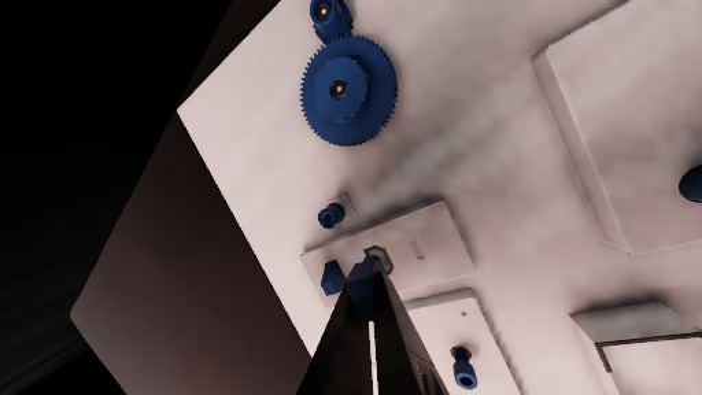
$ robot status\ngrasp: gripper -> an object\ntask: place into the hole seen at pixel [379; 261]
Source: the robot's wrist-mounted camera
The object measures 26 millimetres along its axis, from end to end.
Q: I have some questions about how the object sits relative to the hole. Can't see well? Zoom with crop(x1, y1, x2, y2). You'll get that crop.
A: crop(310, 200, 450, 340)
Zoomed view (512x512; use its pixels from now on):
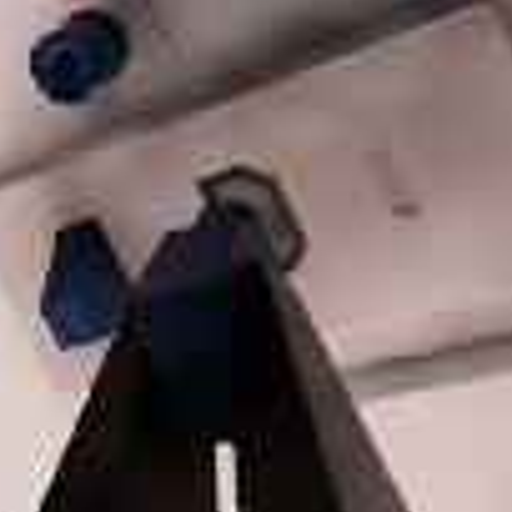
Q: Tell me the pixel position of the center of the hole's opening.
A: [256, 222]
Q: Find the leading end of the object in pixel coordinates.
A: [246, 249]
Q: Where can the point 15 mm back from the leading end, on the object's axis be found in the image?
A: [223, 310]
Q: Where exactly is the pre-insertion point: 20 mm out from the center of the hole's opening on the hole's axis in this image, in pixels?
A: [235, 283]
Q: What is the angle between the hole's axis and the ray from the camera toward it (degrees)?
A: 31.4 deg
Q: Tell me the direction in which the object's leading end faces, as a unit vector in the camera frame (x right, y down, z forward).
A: [0.32, -0.23, 0.92]
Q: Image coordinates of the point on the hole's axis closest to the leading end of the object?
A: [224, 314]
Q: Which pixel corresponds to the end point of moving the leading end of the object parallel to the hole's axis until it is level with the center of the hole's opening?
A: [274, 167]
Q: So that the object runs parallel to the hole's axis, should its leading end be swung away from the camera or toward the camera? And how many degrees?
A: Away, 1.0 deg
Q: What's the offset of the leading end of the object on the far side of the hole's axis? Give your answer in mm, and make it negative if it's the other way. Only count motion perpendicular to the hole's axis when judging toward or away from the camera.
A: -12.4
